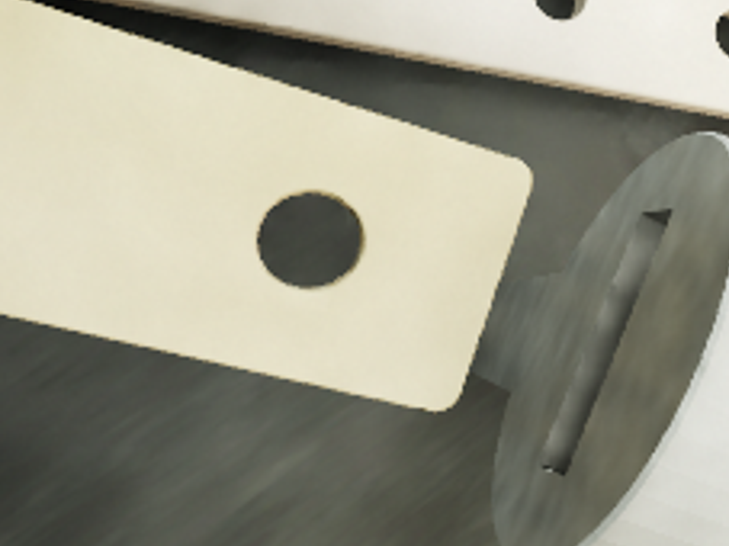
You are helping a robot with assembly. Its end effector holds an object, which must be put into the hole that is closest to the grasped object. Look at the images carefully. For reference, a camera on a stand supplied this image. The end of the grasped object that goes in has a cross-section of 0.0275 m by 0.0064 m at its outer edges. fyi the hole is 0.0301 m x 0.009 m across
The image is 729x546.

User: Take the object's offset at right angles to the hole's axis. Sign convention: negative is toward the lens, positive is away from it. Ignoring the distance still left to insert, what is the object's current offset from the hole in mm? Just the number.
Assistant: 3.9
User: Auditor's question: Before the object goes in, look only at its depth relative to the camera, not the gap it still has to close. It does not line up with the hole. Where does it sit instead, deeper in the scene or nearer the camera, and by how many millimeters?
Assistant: Deeper in the scene, 3.9 mm
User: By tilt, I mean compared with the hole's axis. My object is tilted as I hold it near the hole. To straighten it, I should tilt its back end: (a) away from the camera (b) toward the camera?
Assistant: b
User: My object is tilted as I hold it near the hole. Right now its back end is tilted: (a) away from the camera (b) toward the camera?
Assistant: a
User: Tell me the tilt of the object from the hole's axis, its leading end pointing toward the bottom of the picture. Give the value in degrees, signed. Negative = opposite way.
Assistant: -8
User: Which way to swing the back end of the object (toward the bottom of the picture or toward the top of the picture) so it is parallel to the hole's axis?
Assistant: up
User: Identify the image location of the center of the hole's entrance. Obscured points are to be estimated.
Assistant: (605, 336)
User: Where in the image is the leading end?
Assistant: (495, 287)
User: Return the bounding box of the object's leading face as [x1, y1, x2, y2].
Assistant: [452, 167, 538, 413]
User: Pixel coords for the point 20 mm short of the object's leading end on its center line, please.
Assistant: (301, 232)
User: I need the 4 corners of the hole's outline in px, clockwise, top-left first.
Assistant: (640, 213), (673, 208), (565, 476), (537, 465)
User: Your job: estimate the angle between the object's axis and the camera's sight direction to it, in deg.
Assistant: 81°
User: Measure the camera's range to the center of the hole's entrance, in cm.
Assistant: 12.9 cm
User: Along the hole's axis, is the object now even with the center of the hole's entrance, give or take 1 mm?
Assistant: no
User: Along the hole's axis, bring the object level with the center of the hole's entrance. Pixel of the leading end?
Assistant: (594, 330)
